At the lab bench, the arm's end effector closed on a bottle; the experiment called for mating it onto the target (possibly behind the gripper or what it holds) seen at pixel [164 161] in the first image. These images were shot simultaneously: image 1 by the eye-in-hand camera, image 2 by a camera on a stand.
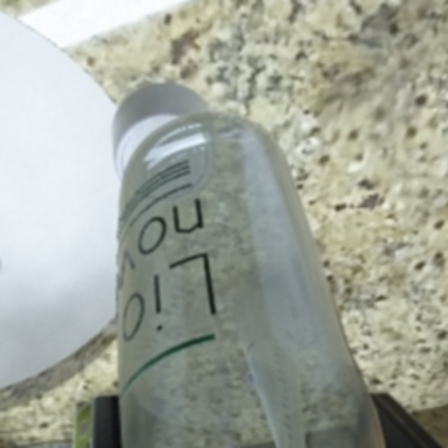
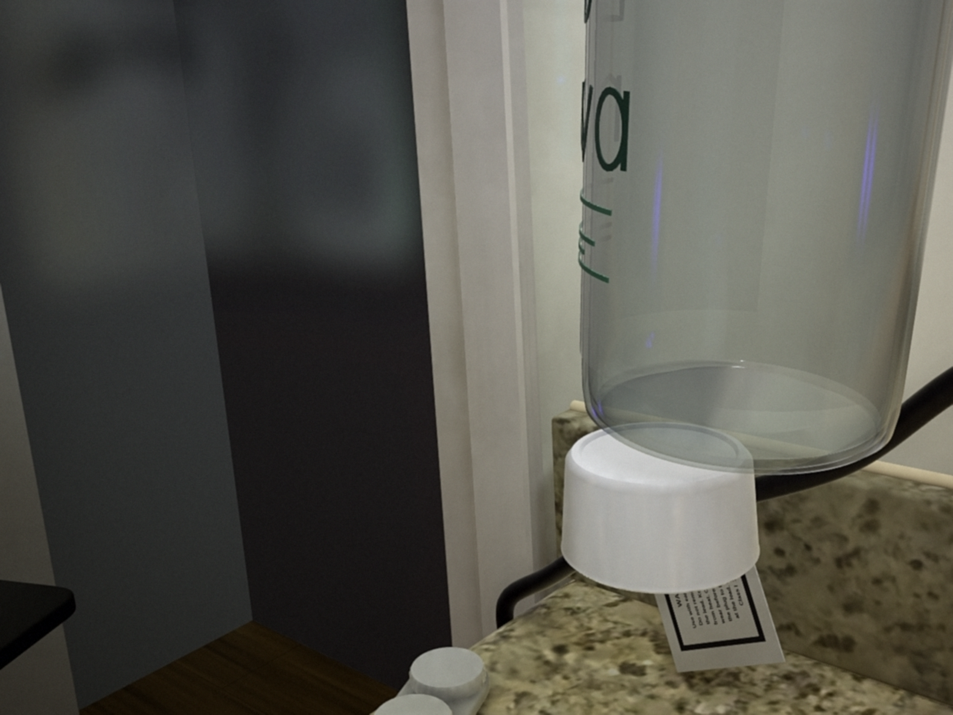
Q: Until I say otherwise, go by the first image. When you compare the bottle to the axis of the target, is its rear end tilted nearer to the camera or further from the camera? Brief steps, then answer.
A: If it were straight, the bottle would be seen about 31° from end-on
It's seen about 35° from end-on
Its rear end leans 35 - 31 = 4° further from the camera, so its leading end points nearer to the camera
Final answer: Further
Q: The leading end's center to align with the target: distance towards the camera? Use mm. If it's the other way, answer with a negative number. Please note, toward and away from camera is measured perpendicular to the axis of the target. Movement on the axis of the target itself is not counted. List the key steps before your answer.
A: The first image: leading end at [203, 185], target at [164, 161]
The second image: leading end at [733, 415], target at [658, 449]
Let g be the gap along the axis, d the offset away from the first image's camera, and s the offset to the right in the first image
s ≈ 11.9 mm
In the first image it looks 8.8 mm out along the axis: 0.48 g + 0.88 d - 0.05 s = 8.8
In the second image it looks 6.3 mm out along the axis: 0.93 g - 0.24 d + 0.26 s = 6.3
Solving: g = 5.4 mm, d = 7.7 mm
Final answer: 7.7
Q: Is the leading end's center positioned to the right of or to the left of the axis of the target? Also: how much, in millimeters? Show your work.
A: Leading end at [203, 185], target at [164, 161]
Gap along the axis ≈ 5.5 mm
Pushed straight on, it lands at [202, 177]
Its miss has a component of 35.7 px to the right
Scale that way ≈ 3.01 px/mm
Offset = 35.7 / 3.01 = 11.9 mm
Final answer: Right, 11.9 mm
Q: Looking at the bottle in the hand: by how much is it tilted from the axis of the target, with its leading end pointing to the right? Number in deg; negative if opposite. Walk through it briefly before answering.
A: Leading end at [203, 185]
50 mm back along its center line: [219, 287]
If it were straight, that would be at [215, 278]
The difference has a component of 2.3 px to the right
At about 3.58 px/mm, that's 2.3 / 3.58 = 0.6 mm
Its rear end leans asin(0.6 / 50) = 1° that way, so its leading end points to the left
Final answer: -1
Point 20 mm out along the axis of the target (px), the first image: [166, 193]
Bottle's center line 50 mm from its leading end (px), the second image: [756, 138]
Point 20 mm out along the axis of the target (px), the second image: [656, 344]
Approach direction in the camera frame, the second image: [0.06, 0.96, 0.27]
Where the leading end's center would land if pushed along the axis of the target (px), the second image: [733, 443]
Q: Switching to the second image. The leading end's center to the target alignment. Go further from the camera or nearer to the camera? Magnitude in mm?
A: Nearer, 3.9 mm
